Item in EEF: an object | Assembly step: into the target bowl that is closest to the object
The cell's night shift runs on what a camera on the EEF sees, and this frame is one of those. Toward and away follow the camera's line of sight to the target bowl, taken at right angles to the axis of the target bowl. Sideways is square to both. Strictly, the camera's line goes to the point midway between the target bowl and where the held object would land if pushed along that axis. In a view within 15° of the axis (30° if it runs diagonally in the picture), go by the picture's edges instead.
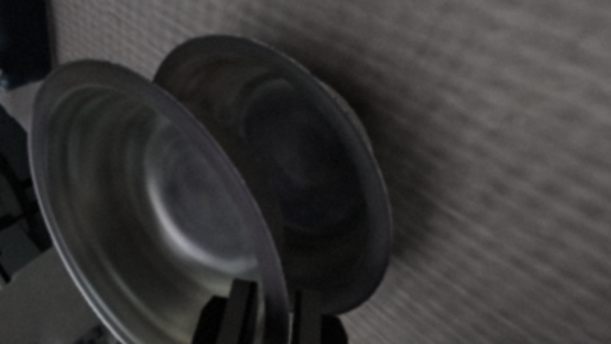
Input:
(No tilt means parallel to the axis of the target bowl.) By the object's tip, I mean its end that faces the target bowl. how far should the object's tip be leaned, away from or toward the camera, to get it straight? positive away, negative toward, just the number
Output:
-9°

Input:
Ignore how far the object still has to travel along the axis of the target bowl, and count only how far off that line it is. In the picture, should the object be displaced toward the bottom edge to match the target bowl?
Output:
Yes

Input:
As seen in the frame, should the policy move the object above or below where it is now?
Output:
Below

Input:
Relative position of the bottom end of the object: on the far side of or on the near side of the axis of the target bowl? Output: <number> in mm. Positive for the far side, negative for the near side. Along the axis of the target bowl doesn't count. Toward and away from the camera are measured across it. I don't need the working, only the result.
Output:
+9.3

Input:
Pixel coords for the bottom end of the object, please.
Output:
[206, 195]

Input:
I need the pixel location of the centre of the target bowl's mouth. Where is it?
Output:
[241, 189]

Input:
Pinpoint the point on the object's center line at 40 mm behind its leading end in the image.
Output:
[138, 238]

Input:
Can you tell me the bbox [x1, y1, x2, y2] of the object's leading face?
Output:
[151, 118, 275, 265]

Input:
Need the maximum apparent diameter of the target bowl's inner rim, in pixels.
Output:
278 px

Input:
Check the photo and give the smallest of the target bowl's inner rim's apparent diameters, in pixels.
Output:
173 px

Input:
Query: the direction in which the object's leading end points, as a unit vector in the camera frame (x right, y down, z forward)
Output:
[0.63, -0.36, 0.69]

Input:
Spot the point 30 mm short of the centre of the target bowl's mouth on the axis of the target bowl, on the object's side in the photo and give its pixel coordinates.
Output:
[191, 223]

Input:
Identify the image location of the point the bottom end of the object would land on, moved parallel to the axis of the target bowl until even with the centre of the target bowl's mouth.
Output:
[223, 184]
